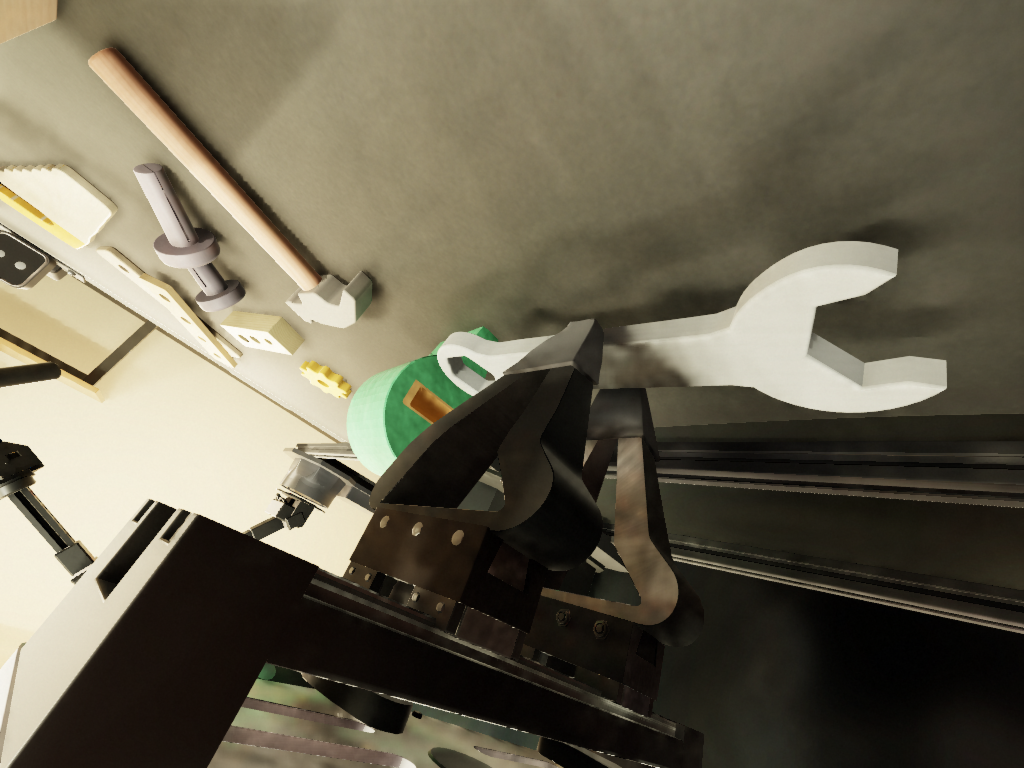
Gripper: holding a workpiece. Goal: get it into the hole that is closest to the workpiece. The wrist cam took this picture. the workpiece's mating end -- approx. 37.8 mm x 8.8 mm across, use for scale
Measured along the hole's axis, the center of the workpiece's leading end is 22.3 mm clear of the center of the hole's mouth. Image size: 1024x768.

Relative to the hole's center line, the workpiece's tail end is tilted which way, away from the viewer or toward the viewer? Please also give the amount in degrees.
away, 1°
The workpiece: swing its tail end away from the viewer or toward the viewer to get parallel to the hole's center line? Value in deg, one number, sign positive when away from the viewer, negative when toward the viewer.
-1
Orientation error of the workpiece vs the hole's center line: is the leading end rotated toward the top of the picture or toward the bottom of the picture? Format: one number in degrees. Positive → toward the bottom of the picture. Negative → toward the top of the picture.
-6
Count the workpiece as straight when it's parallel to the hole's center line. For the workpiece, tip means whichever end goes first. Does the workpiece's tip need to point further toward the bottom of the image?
Yes
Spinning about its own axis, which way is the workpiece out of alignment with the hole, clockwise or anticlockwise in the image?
It's out clockwise.
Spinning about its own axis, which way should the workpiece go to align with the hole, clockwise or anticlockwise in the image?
It should go anticlockwise.
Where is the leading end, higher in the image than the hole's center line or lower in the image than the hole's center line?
higher
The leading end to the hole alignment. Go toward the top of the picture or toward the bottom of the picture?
down
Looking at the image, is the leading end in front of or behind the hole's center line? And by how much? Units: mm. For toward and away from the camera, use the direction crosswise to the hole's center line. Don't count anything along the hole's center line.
in front, 4.4 mm
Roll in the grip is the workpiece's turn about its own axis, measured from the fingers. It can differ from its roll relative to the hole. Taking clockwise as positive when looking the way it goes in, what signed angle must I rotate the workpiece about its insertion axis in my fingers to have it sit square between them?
-5°
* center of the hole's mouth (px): [444, 417]
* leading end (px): [453, 371]
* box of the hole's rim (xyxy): [409, 385, 476, 448]
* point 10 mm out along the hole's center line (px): [455, 416]
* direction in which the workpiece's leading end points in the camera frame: [-0.69, 0.02, 0.73]
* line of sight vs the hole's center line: 32°
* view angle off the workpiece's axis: 36°
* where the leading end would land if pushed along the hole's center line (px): [429, 378]
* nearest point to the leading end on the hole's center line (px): [469, 414]
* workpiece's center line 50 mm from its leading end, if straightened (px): [523, 352]
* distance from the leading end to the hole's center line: 22.5 mm
